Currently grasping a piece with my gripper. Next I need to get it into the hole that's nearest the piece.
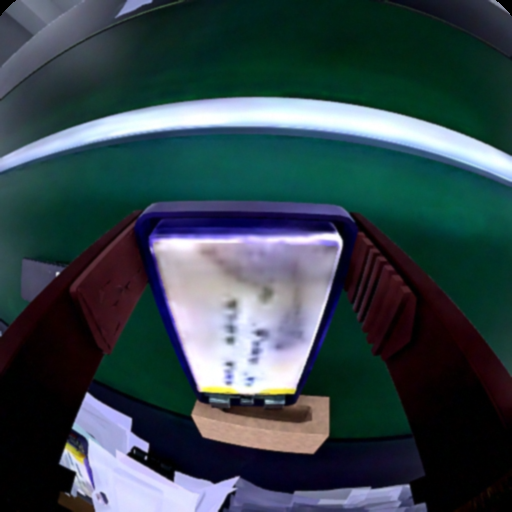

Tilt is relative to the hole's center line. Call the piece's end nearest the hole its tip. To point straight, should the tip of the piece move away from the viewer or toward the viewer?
toward
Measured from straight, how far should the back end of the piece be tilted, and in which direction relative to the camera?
6°, away from the camera
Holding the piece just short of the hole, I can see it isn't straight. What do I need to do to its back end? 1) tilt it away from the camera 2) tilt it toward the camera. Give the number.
1
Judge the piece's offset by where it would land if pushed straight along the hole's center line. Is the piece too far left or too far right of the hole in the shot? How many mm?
Left, 11.4 mm
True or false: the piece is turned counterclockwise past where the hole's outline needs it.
True
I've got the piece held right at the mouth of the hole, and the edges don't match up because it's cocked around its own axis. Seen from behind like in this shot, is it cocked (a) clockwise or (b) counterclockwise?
b
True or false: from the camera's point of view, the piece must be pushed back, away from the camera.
False
